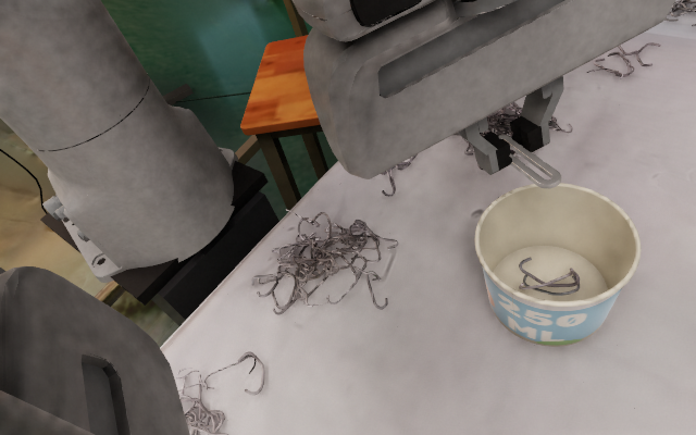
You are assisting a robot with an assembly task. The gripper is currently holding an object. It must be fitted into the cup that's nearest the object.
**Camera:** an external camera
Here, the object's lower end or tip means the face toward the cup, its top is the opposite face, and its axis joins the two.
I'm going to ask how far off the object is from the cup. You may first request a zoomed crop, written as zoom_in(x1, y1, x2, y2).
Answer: zoom_in(306, 10, 696, 400)
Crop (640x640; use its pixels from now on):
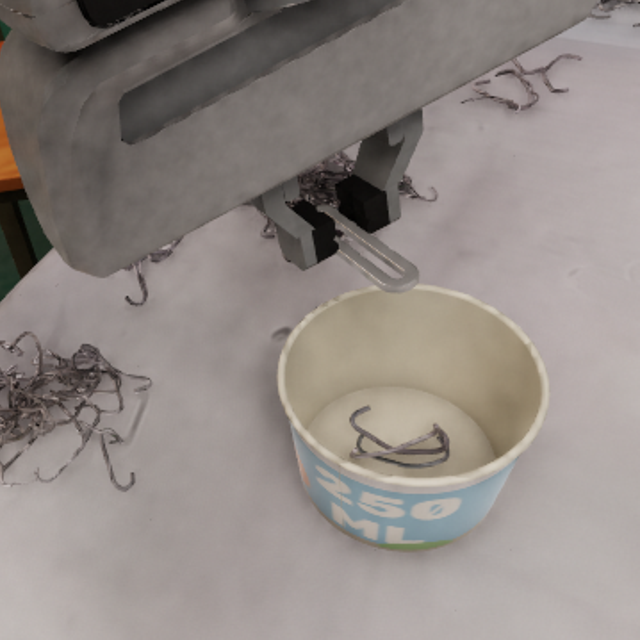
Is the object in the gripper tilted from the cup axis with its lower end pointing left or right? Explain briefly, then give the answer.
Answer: Lower end at (356, 250)
10 mm back along its center line: (354, 229)
If it were straight, that would be at (357, 230)
The difference has a component of 3.6 px left
At about 2.94 px/mm, that's 3.6 / 2.94 = 1.2 mm
Its top leans asin(1.2 / 10) = 7° that way, so its lower end points right
Answer: right
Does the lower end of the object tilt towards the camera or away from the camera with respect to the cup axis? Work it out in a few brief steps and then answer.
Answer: Lower end at (356, 250)
10 mm back along its center line: (354, 229)
If it were straight, that would be at (357, 230)
The difference has a component of 1.2 px away from the camera
At about 1.93 px/mm, that's 1.2 / 1.93 = 0.6 mm
Its top leans asin(0.6 / 10) = 3° that way, so its lower end points towards the camera
Answer: towards
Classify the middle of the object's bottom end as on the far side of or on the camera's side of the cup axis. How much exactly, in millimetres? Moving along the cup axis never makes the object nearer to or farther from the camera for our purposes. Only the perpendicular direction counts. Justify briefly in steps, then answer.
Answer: Lower end at (356, 250), cup at (406, 373)
Gap along the axis ≈ 41.8 mm
Pushed straight in, it lands at (353, 323)
Its miss has a component of 45.5 px away from the camera
Scale that way ≈ 1.97 px/mm
Offset = 45.5 / 1.97 = 23.1 mm
Answer: 23.1 mm to the far side
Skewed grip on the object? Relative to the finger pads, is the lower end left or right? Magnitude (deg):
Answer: Hard to tell from this view: somewhere between 19° left and 23° right. A closer look or another angle would help.
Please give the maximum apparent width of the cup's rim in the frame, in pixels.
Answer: 257
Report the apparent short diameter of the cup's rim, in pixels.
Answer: 188
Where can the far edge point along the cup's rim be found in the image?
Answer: (411, 286)
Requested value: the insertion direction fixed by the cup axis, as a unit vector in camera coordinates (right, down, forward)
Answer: [0.24, 0.63, 0.74]
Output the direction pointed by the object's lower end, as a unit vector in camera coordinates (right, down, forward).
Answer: [0.33, 0.69, 0.65]
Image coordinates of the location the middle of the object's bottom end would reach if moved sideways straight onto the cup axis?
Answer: (416, 299)
